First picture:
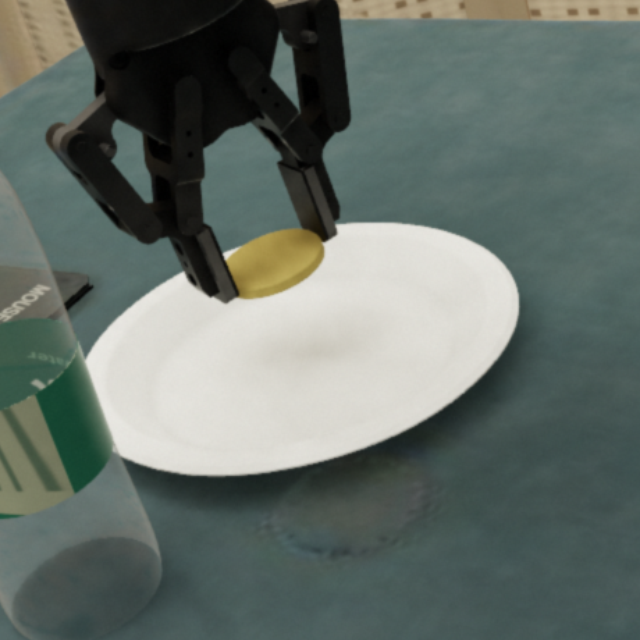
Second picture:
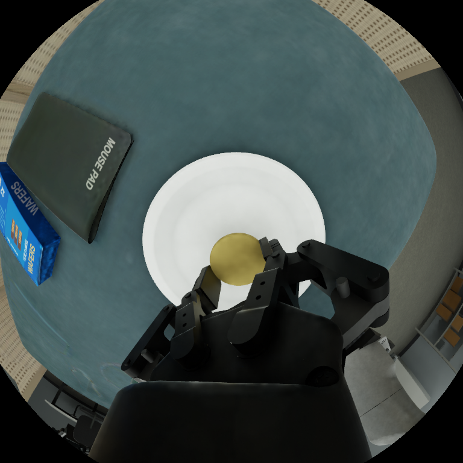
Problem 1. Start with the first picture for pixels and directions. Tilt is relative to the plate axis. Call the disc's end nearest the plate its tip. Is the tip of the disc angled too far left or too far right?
Too far right

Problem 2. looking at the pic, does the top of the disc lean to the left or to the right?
left

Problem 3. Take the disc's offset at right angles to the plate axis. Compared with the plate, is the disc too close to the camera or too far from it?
Too far

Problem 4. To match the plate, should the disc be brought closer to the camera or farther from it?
Closer
